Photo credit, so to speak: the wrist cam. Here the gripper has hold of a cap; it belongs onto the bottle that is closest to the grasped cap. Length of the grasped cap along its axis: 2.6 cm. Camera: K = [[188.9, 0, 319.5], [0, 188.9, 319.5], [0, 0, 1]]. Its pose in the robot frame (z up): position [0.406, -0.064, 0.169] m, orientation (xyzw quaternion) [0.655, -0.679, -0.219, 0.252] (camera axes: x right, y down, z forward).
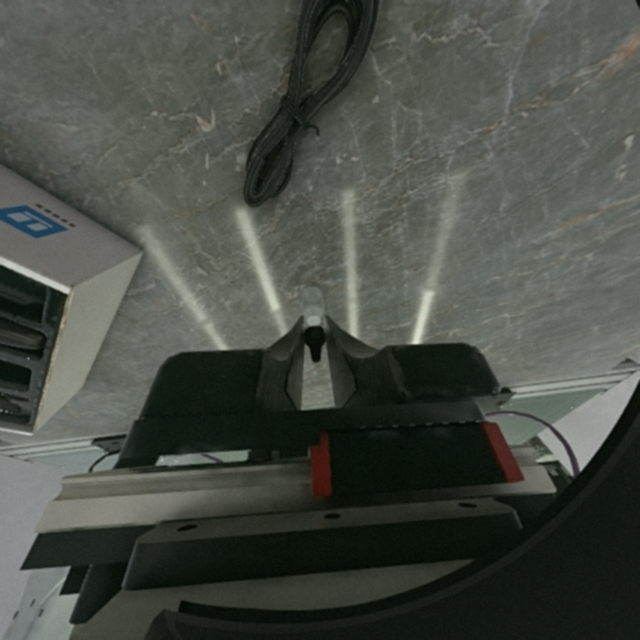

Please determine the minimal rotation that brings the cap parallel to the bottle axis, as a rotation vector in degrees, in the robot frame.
[-1, 19, 0]
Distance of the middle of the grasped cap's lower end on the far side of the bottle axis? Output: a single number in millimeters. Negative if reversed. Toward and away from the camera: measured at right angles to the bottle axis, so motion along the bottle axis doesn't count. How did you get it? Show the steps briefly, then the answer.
Leading end at (314, 330), bottle at (313, 321)
Gap along the axis ≈ 16.4 mm
Pushed straight on, it lands at (313, 317)
Its miss has a component of 3.8 px towards the camera
Scale that way ≈ 0.92 px/mm
Offset = 3.8 / 0.92 = 4.1 mm
Answer: -4.1
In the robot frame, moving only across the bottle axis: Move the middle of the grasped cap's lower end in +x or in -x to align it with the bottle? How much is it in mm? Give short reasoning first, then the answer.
Move right ≈ -0.2 mm, along [0.00, -1.00, 0.00]
Move away from the camera ≈ 4.1 mm, along [-1.00, 0.00, 0.00]
x: -0.2 × 0.0 + 4.1 × -1.0 = -4.1 mm
Answer: -x, 4.1 mm
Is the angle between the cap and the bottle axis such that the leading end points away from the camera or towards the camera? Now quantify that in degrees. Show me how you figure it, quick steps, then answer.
Leading end at (314, 330)
20 mm back along its center line: (315, 354)
If it were straight, that would be at (315, 349)
The difference has a component of 6.1 px away from the camera
At about 0.96 px/mm, that's 6.1 / 0.96 = 6.4 mm
Its rear end leans asin(6.4 / 20) = 19° that way, so its leading end points towards the camera
Answer: towards, 19 deg
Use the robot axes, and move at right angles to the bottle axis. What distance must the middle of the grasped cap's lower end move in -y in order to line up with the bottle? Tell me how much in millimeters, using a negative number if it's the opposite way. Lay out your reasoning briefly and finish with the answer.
Move right ≈ -0.2 mm, along [0.00, -1.00, 0.00]
Move away from the camera ≈ 4.1 mm, along [-1.00, 0.00, 0.00]
y: -0.2 × -1.0 + 4.1 × 0.0 = 0.2 mm
Answer: -0.2
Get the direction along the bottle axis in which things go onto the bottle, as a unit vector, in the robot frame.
[0.00, 0.00, -1.00]
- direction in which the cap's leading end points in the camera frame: [-0.07, -0.84, 0.54]
